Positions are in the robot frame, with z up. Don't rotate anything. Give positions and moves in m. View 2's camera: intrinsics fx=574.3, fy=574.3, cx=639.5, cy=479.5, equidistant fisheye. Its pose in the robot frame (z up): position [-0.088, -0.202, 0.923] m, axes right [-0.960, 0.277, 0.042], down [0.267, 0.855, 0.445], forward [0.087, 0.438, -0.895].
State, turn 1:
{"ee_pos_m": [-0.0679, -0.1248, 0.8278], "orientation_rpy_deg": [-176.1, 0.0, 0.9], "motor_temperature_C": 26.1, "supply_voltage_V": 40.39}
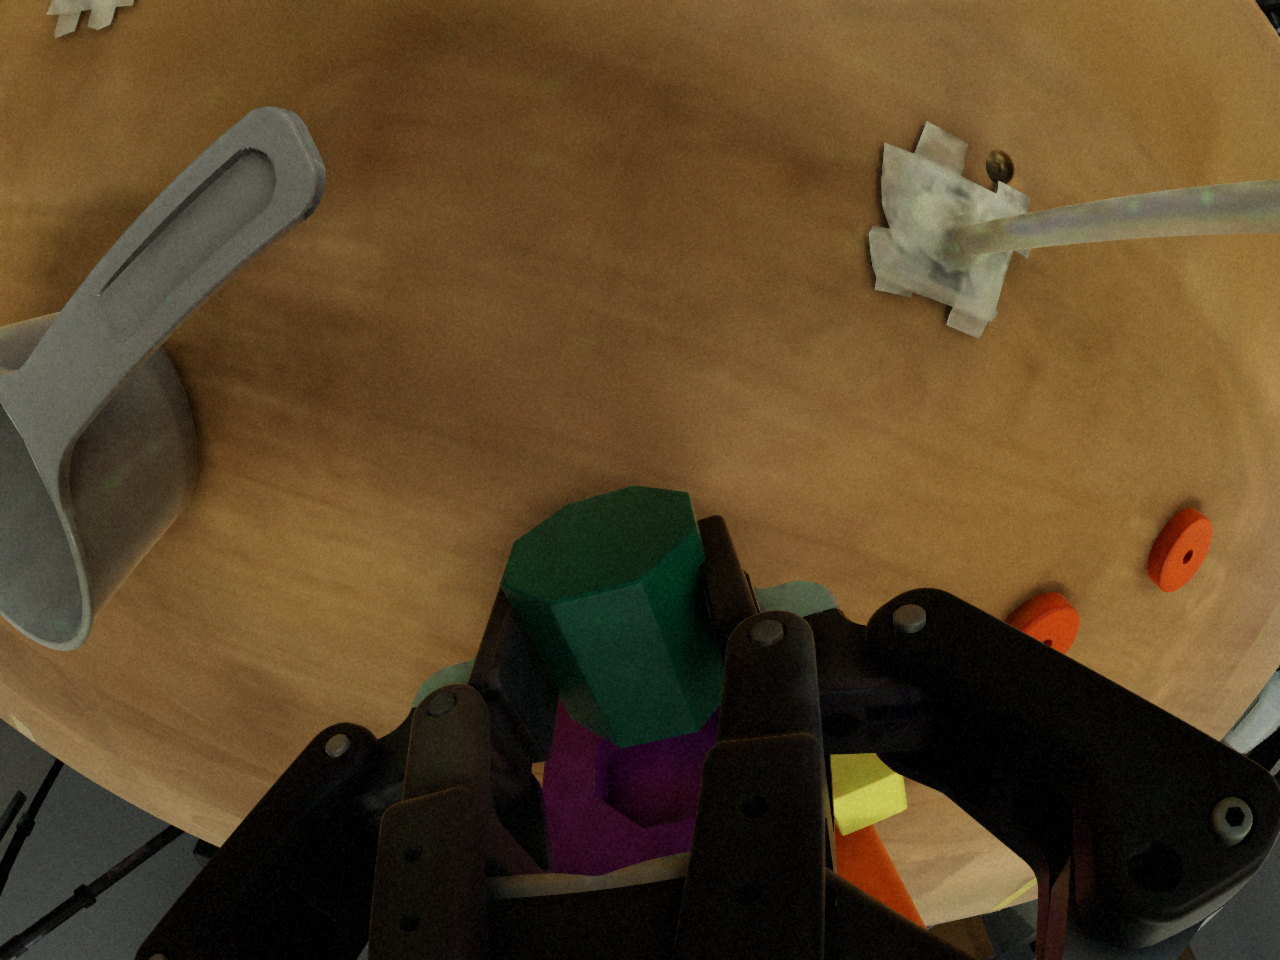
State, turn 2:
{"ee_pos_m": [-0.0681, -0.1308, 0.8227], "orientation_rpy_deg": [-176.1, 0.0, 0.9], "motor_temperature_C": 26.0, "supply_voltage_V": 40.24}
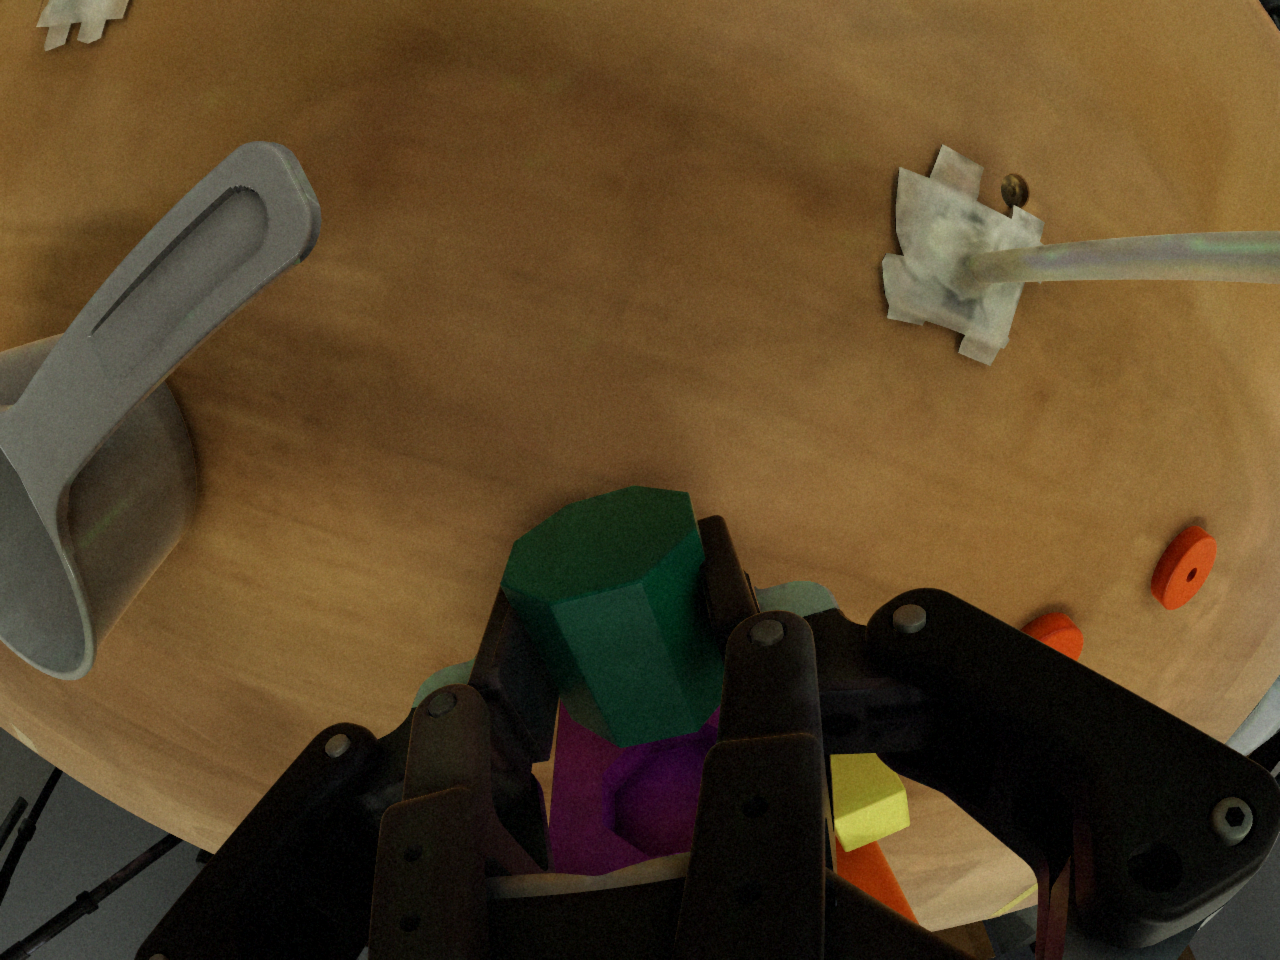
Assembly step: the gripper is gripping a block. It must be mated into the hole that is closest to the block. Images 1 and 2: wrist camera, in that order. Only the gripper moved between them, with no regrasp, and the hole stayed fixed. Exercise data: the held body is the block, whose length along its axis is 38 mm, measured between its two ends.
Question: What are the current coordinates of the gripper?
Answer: [-0.0681, -0.1308, 0.8227]
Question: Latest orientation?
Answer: [-176.1, 0.0, 0.9]
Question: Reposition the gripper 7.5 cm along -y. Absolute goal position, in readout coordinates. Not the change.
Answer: [-0.0681, -0.2058, 0.8227]
